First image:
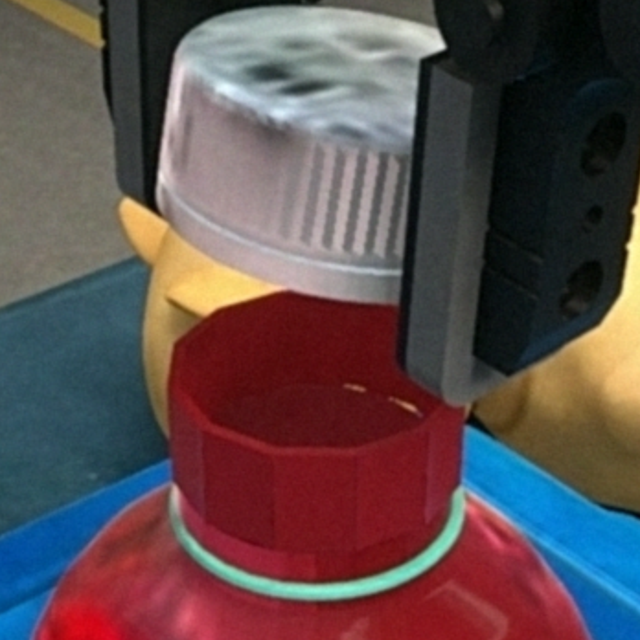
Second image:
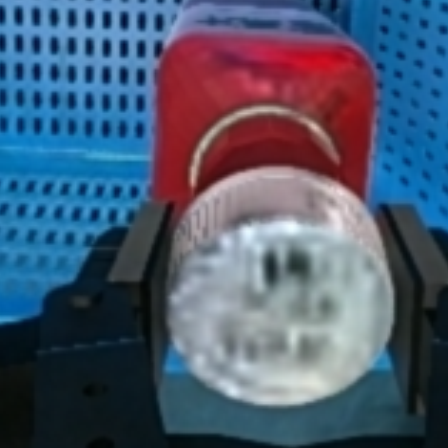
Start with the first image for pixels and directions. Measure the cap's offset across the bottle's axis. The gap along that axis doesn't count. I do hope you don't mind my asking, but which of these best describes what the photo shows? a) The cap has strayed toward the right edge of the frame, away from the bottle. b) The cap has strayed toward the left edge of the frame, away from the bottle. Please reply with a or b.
a
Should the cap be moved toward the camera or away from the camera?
toward the camera
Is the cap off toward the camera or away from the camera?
away from the camera
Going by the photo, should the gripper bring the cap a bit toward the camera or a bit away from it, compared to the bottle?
A bit toward the camera, 2 mm.
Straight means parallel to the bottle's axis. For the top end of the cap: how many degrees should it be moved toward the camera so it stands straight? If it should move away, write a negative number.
+5°
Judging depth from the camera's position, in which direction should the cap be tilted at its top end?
Toward the camera's position
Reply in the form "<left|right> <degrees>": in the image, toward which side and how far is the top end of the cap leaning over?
right 8
